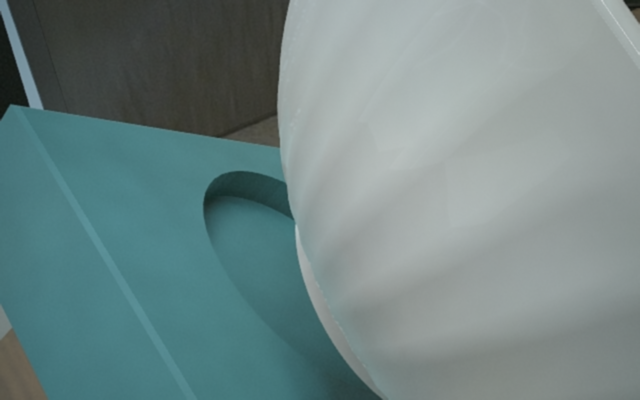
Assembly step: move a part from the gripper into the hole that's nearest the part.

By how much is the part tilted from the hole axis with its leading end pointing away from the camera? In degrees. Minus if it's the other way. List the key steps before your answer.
If it were straight, the part would be seen about 68° from end-on
It's seen about 60° from end-on
Its rear end leans 68 - 60 = 8° towards the camera, so its leading end points away from the camera
=> 8
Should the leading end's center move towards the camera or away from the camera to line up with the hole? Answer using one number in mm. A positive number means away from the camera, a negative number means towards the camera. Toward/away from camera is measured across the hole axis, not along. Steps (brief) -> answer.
Leading end at (391, 286), hole at (322, 270)
Gap along the axis ≈ 24.9 mm
Pushed straight in, it lands at (318, 356)
Its miss has a component of 62.2 px towards the camera
Scale that way ≈ 1.87 px/mm
Offset = 62.2 / 1.87 = 33.3 mm
=> 33.3
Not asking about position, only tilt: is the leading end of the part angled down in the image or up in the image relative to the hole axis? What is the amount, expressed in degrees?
Up, 12°
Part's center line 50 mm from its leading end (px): (612, 164)
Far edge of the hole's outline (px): (361, 238)
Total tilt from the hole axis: 15°
